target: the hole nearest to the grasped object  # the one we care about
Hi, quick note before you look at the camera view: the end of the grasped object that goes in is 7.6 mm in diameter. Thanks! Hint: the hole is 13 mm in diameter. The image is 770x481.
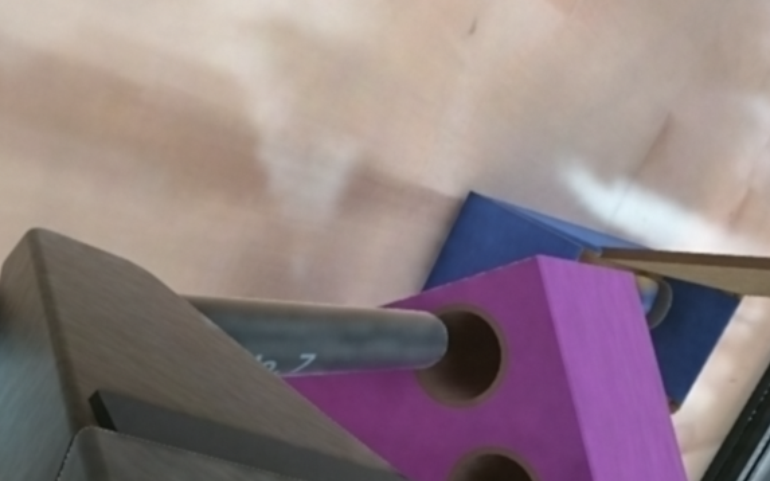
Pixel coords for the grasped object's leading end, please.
(427, 340)
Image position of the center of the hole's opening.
(458, 355)
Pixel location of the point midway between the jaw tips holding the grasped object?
(15, 302)
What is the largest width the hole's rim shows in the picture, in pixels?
91
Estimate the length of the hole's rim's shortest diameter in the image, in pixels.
83
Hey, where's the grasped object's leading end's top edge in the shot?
(427, 313)
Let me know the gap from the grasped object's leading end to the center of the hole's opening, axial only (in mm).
17
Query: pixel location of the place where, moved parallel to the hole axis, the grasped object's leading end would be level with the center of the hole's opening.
(481, 340)
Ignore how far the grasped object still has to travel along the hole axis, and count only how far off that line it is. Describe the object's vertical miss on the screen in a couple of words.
Too far up
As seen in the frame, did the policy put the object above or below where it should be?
Above
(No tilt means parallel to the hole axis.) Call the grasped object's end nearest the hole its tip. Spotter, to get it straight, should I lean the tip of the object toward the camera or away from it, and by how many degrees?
Toward the camera, 1.7°
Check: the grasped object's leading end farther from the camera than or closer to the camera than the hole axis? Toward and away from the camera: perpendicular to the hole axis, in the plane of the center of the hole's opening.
closer
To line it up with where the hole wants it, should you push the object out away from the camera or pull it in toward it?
Push out
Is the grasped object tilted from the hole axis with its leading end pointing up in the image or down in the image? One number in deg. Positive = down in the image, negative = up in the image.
0.0
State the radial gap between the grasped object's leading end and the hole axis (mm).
4
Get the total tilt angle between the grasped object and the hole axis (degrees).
1.7
